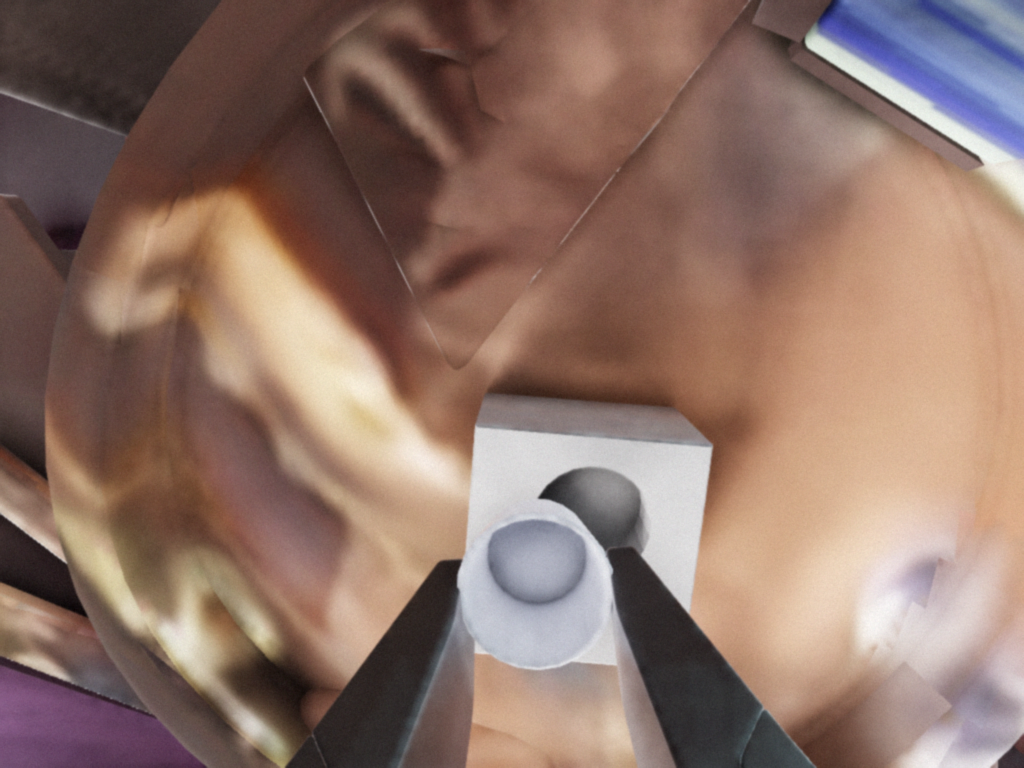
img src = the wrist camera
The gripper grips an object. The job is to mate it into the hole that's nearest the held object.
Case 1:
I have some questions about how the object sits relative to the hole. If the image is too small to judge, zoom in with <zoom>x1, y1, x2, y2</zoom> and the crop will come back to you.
<zoom>370, 370, 740, 740</zoom>
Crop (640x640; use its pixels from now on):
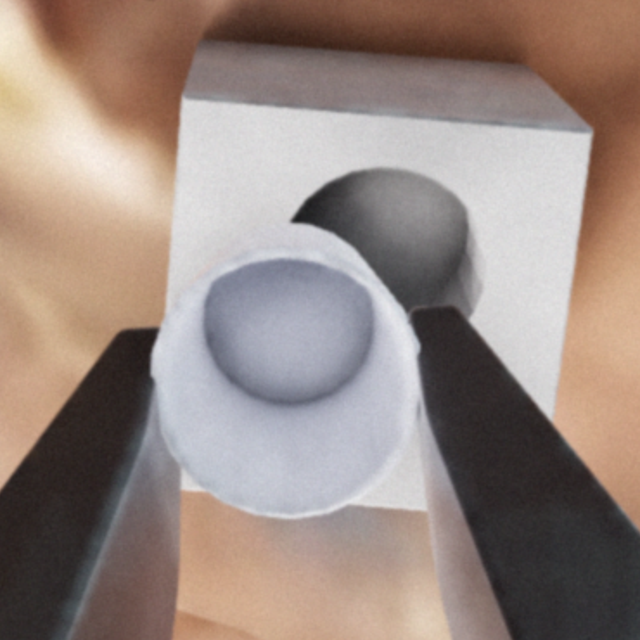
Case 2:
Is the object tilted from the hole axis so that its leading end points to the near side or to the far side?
Far side
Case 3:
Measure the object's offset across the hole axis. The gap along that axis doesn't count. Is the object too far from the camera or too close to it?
Too close to the camera, by 1.7 mm.
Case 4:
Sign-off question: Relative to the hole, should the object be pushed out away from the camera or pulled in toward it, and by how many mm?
Out away from the camera, 1.7 mm
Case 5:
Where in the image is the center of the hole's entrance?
[382, 267]
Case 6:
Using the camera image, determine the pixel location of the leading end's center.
[288, 315]
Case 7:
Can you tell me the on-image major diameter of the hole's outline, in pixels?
209 px
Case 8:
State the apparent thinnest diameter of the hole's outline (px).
196 px
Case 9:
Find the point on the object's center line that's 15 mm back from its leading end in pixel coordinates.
[286, 365]
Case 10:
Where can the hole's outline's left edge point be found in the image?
[279, 280]
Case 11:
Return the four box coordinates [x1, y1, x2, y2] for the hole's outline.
[278, 166, 486, 364]
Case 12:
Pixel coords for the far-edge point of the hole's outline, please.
[395, 363]
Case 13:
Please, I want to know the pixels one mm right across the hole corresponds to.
9.5
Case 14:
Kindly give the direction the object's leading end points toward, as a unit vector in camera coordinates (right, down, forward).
[0.04, -0.04, 1.00]
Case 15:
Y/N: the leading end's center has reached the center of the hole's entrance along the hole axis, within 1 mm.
No
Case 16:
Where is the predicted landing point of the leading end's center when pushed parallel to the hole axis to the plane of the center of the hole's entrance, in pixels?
[286, 264]
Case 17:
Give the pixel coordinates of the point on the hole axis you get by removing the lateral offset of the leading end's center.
[395, 319]
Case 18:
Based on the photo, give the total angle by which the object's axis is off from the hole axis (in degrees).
7.9°
